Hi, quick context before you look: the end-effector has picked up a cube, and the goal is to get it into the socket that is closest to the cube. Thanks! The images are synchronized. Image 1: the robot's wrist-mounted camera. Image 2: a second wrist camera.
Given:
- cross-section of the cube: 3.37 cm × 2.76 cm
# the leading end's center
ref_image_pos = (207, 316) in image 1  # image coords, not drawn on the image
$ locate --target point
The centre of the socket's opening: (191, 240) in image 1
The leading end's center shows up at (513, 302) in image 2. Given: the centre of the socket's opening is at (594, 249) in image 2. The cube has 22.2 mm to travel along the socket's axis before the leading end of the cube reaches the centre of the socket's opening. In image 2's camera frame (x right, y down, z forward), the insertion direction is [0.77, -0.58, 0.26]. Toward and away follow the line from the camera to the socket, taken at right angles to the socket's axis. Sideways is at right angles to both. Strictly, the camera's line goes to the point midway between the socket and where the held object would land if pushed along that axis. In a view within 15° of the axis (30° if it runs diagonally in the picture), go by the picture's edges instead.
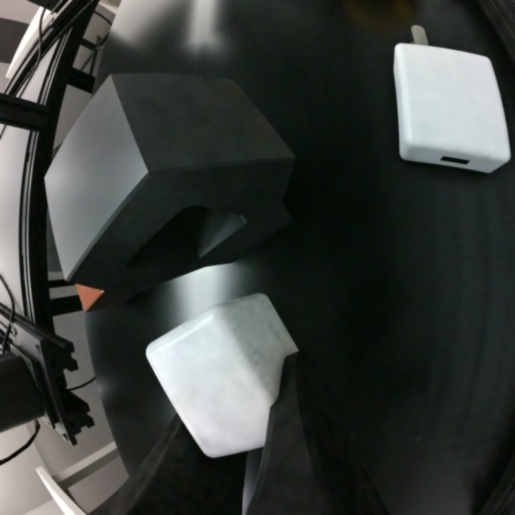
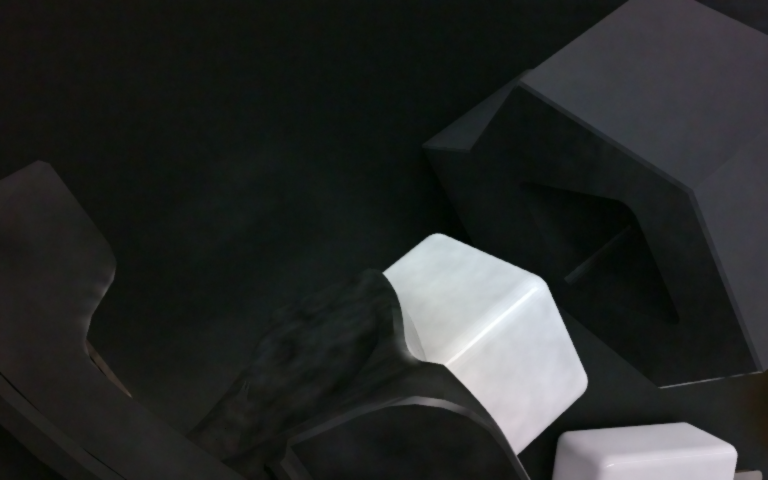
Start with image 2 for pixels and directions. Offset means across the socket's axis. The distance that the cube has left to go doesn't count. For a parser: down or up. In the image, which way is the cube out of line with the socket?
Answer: up
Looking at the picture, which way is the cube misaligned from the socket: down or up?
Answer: Up
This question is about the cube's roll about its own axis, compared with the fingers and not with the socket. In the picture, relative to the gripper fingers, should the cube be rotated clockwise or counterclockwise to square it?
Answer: It should be rotated counterclockwise.
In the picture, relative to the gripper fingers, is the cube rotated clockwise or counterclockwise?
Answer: It's rotated clockwise.
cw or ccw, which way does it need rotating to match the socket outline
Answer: ccw
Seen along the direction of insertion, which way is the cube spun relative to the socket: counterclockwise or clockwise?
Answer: It's spun clockwise.
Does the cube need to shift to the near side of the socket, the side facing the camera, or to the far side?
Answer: far
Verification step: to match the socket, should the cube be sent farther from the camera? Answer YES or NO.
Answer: YES
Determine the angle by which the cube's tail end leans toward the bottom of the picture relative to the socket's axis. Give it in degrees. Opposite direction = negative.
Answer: 1.3
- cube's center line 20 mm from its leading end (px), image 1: (242, 378)
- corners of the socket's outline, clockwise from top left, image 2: (514, 179), (630, 202), (684, 328), (566, 286)
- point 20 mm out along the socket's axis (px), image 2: (521, 310)
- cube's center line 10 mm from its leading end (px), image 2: (474, 335)
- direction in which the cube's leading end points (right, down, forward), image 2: [0.76, -0.59, 0.28]
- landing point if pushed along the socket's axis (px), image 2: (597, 233)
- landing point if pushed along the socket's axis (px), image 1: (174, 249)
